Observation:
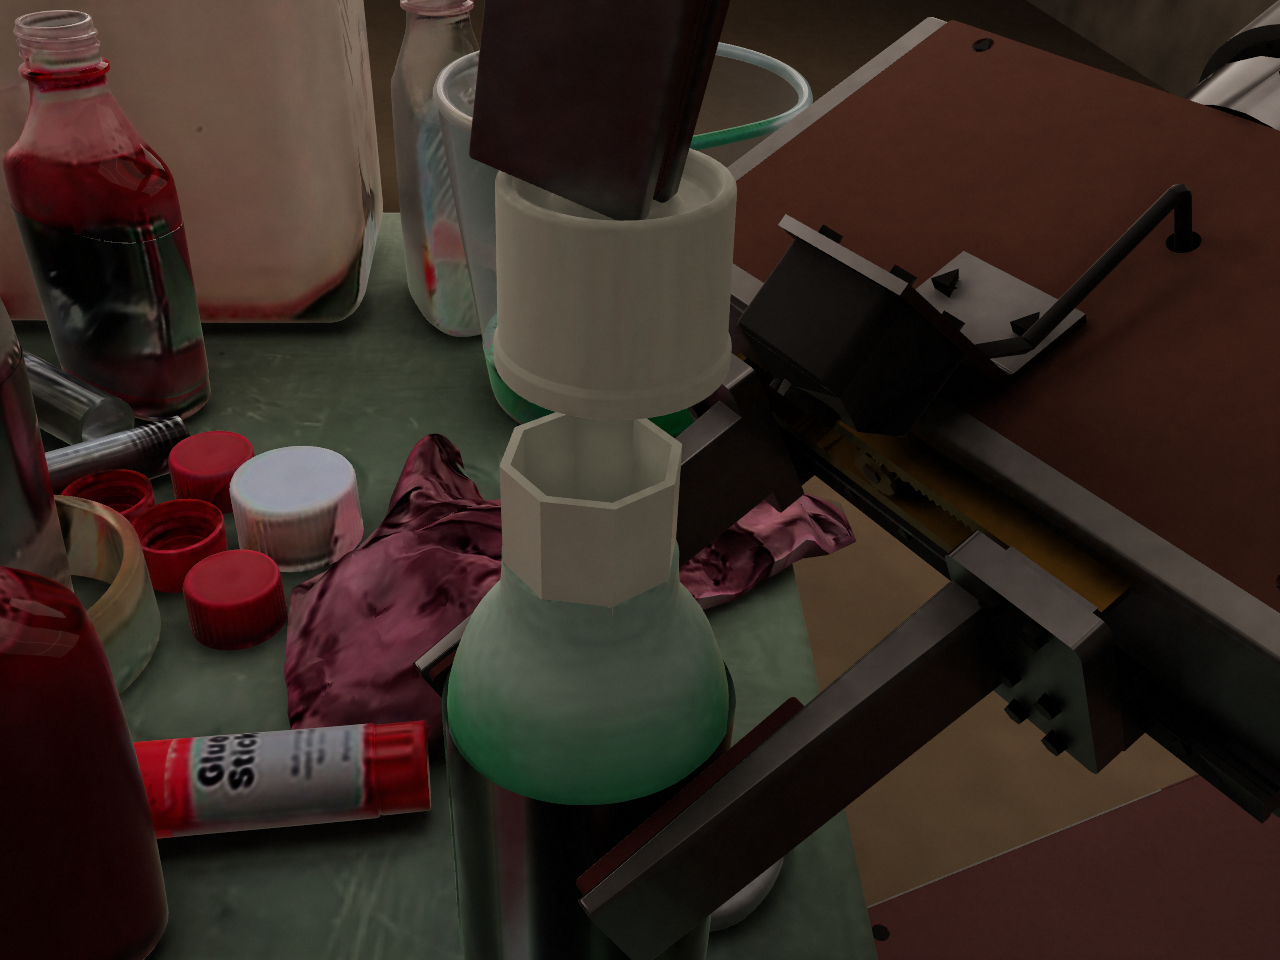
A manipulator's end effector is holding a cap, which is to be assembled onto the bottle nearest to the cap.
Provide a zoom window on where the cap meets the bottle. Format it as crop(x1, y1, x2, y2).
crop(310, 130, 830, 650)
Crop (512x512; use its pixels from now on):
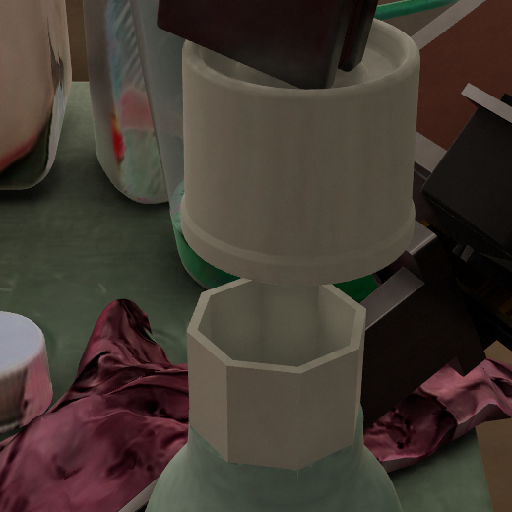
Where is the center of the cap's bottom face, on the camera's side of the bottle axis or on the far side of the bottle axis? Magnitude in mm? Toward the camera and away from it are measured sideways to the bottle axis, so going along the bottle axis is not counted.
1.2 mm to the far side
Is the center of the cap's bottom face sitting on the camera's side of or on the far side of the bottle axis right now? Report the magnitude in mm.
1.2 mm to the far side
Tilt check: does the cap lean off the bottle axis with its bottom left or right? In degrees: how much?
0 degrees
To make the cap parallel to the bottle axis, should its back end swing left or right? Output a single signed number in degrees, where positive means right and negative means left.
0
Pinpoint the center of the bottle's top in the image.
[278, 319]
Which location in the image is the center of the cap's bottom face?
[297, 230]
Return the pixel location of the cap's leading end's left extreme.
[181, 228]
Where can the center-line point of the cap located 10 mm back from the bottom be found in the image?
[299, 163]
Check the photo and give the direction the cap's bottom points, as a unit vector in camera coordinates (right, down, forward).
[-0.03, 0.82, 0.58]
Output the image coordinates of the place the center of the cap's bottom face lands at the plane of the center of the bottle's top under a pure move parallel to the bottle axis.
[295, 315]
